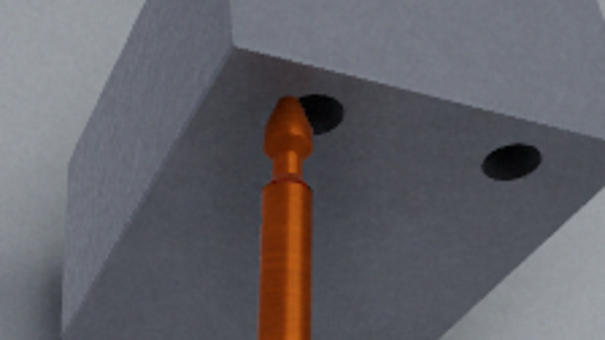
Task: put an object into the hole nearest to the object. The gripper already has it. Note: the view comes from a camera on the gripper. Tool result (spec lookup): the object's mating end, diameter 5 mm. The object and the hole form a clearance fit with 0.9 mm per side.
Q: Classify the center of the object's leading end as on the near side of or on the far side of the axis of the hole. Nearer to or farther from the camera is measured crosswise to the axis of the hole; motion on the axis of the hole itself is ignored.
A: near side
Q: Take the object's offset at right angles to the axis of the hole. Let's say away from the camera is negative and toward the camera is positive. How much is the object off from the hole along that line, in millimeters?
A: +4 mm
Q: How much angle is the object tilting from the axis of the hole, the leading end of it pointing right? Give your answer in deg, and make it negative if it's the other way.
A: 6
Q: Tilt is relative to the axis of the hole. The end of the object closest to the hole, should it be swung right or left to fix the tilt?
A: It should be swung left.
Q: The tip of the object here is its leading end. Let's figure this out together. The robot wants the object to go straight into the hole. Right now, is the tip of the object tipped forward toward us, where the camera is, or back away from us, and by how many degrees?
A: Forward toward us, 3 degrees.
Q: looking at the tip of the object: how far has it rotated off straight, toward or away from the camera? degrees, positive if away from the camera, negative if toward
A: -3°
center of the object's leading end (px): [288, 100]
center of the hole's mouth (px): [312, 115]
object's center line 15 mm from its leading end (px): [286, 223]
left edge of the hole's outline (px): [280, 119]
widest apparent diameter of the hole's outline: 64 px
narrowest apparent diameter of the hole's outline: 41 px
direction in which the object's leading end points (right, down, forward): [0.04, -0.85, 0.53]
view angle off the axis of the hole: 50 degrees
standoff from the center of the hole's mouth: 1 mm
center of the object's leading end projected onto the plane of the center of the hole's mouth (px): [287, 90]
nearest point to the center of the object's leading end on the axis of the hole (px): [313, 124]
